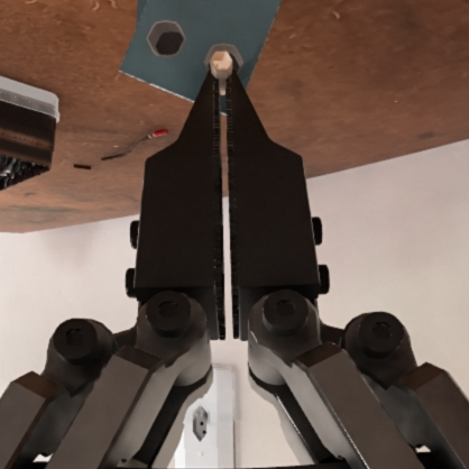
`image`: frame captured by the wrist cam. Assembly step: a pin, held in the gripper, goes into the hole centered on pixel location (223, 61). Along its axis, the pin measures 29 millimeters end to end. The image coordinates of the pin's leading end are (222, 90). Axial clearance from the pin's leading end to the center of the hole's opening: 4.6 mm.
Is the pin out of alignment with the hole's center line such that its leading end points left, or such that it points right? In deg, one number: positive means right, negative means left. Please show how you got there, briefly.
Leading end at (222, 90)
20 mm back along its center line: (221, 71)
If it were straight, that would be at (223, 86)
The difference has a component of 1.2 px left
At about 4.61 px/mm, that's 1.2 / 4.61 = 0.3 mm
Its tail end leans asin(0.3 / 20) = 1° that way, so its leading end points right
=> 1
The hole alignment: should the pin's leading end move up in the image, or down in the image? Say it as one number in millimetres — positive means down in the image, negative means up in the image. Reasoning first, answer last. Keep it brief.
Leading end at (222, 90), hole at (223, 61)
Gap along the axis ≈ 4.6 mm
Pushed straight in, it lands at (222, 91)
Its miss has a component of 29.6 px down in the image
Scale that way ≈ 3.86 px/mm
Offset = 29.6 / 3.86 = 7.7 mm
=> -7.7
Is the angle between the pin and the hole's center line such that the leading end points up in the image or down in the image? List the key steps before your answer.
Leading end at (222, 90)
20 mm back along its center line: (221, 71)
If it were straight, that would be at (223, 86)
The difference has a component of 15.3 px up in the image
At about 4.6 px/mm, that's 15.3 / 4.6 = 3.3 mm
Its tail end leans asin(3.3 / 20) = 9° that way, so its leading end points down in the image
=> Down
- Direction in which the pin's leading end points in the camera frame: [-0.02, 0.22, 0.97]
